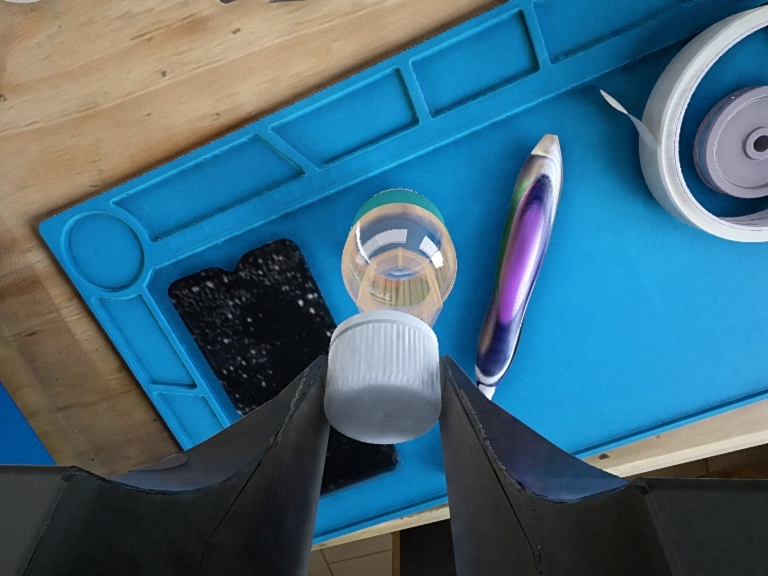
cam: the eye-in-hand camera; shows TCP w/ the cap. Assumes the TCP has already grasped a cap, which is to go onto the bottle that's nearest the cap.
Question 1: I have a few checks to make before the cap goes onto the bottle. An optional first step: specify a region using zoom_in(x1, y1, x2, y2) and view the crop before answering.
zoom_in(230, 210, 500, 480)
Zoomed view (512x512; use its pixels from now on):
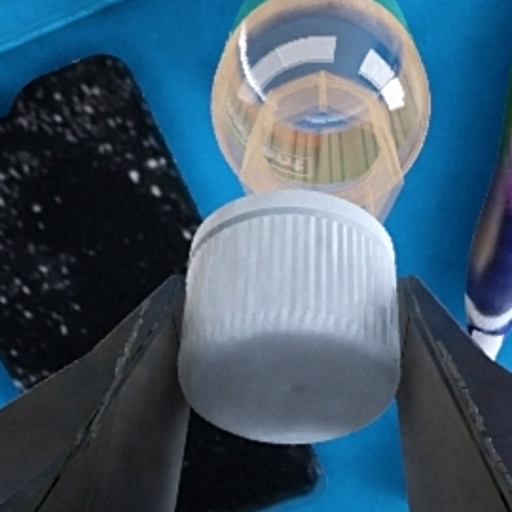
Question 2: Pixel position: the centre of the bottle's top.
(321, 181)
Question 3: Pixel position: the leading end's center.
(292, 259)
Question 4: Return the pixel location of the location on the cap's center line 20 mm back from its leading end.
(288, 369)
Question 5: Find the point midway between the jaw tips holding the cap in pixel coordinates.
(291, 266)
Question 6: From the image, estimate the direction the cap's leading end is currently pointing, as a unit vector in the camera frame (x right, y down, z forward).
[0.02, -0.69, 0.72]
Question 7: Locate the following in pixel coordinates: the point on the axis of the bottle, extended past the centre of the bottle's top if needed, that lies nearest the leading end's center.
(321, 205)
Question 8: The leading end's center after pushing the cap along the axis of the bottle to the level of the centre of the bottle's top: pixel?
(293, 233)
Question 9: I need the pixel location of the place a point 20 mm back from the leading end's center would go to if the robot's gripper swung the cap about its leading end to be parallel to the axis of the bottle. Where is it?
(288, 324)
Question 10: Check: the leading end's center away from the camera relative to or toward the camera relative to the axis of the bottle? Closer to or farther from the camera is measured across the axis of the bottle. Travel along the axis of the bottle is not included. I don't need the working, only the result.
away
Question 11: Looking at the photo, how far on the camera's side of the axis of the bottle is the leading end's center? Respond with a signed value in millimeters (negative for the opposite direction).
-9.4
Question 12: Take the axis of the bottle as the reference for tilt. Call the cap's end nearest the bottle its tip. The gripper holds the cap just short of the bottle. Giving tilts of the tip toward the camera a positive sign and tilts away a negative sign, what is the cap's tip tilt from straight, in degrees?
+24°
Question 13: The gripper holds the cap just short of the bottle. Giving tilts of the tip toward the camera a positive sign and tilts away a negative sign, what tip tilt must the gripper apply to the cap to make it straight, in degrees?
-24°
